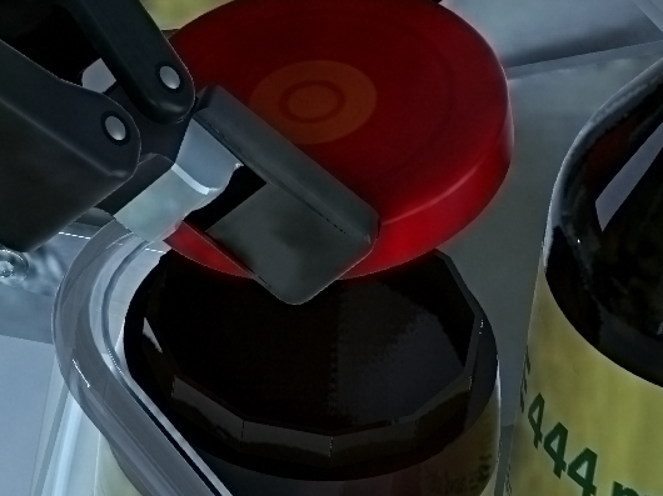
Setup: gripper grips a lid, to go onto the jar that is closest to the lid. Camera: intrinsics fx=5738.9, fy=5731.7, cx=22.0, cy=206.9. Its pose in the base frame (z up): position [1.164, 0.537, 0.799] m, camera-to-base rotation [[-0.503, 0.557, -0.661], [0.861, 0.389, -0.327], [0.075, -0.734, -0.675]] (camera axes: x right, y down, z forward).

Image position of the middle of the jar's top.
(314, 314)
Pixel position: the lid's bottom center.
(318, 152)
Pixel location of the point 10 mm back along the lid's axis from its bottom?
(312, 106)
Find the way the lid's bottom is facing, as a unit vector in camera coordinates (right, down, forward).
[0.13, 0.74, 0.66]
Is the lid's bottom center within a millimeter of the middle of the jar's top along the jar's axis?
no
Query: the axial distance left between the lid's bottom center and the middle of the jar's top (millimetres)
39.3
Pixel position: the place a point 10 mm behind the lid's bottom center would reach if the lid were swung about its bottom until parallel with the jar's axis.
(325, 106)
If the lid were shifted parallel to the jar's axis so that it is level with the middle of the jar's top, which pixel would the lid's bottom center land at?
(293, 325)
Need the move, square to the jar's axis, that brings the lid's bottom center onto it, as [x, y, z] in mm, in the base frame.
[-4.3, 1.8, 0.0]
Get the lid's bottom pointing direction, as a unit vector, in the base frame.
[-0.09, 0.19, -0.98]
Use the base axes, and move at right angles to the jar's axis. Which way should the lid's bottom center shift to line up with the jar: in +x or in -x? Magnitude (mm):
4.3 mm -x
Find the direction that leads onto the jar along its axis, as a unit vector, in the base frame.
[0.00, 0.00, -1.00]
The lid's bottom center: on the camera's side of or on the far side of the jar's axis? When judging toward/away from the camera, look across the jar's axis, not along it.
camera's side
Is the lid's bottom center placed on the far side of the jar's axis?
no
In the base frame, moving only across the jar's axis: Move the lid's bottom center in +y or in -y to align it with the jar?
+y
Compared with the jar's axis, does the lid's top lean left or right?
left
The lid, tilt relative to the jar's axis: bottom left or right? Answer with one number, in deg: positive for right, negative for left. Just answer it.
12
